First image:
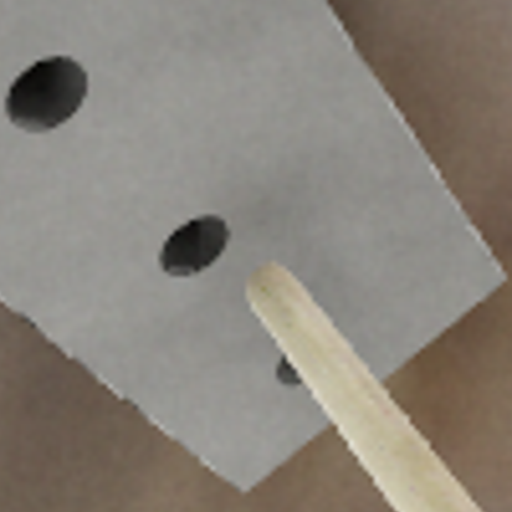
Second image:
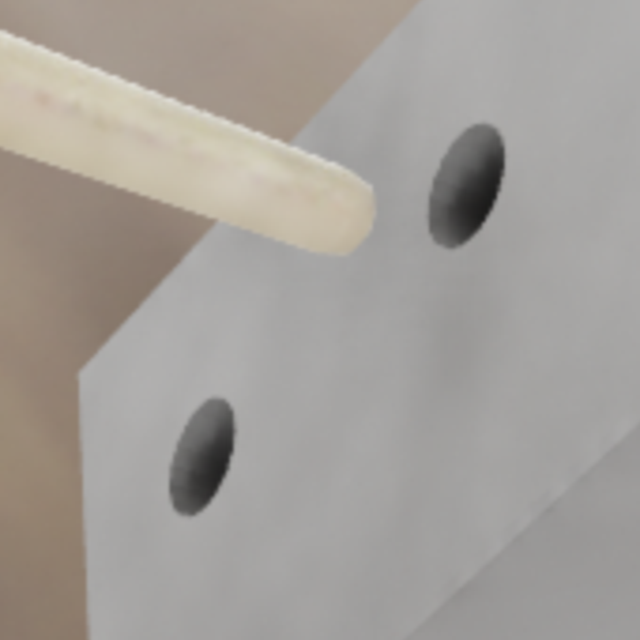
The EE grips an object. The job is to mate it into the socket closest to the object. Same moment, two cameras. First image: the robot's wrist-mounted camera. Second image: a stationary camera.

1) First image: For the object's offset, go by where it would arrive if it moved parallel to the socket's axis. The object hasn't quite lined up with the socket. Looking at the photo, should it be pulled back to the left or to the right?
It should be pulled back to the left.
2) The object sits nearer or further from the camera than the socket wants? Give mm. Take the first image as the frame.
Further, 2.3 mm.
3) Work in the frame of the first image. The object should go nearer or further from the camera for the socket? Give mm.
Nearer, 2.3 mm.
